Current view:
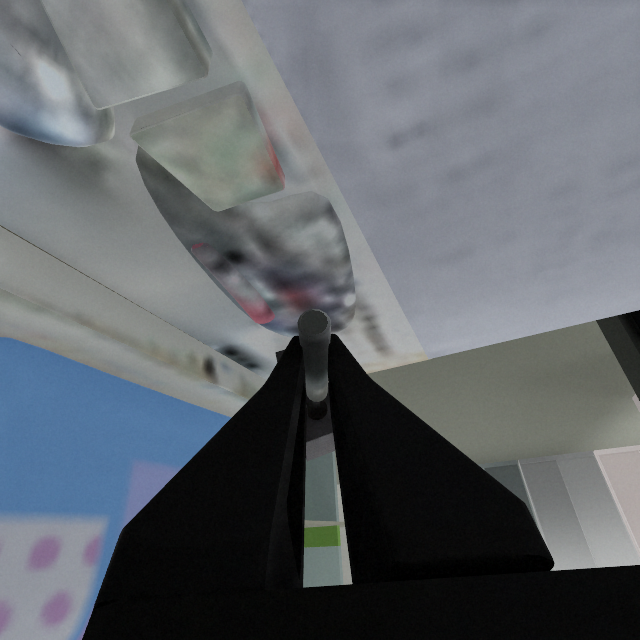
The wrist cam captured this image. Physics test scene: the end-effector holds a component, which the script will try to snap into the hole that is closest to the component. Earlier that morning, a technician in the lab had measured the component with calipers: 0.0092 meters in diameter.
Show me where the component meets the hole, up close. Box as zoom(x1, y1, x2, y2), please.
zoom(260, 350, 370, 460)
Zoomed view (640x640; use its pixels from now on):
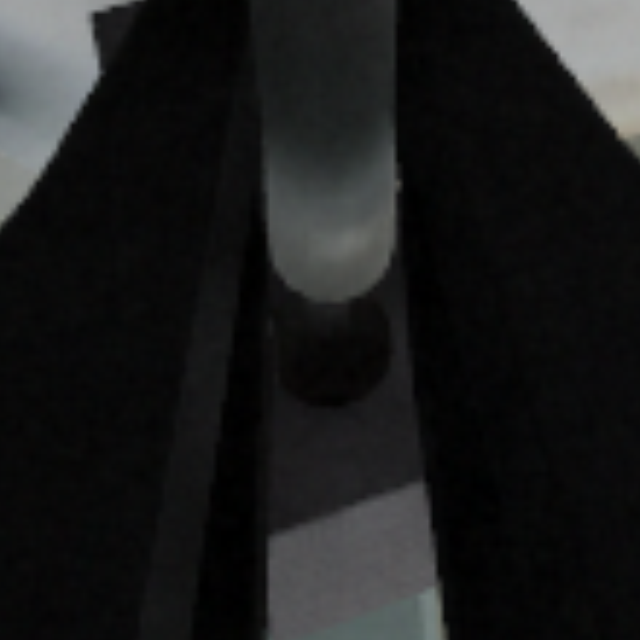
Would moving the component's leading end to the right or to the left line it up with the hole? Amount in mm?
Left, 0.2 mm
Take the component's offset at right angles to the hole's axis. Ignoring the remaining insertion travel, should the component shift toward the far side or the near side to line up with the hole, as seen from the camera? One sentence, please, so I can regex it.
It should shift toward the near side.
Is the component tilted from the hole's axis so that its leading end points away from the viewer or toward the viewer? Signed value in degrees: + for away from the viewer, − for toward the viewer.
4.1
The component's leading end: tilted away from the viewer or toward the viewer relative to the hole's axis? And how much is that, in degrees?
Away, 4.1°
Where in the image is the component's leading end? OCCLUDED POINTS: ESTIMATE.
(331, 244)
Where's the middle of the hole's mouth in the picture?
(329, 343)
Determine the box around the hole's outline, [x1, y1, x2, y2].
[265, 280, 392, 407]
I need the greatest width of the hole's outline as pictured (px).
131 px
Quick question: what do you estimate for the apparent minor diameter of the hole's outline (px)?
125 px
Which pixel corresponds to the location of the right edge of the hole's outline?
(394, 342)
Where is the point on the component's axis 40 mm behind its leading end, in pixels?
(323, 42)
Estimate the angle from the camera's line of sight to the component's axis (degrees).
16.3°
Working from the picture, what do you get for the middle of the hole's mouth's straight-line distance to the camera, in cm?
16.9 cm
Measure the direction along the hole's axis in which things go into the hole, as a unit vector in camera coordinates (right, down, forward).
[-0.01, 0.53, 0.85]
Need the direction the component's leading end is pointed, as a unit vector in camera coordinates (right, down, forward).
[0.00, 0.47, 0.88]
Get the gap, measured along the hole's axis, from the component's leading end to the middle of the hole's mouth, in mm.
15.3 mm
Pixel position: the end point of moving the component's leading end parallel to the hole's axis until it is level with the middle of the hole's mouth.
(331, 312)
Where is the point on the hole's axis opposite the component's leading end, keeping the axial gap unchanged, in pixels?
(328, 277)
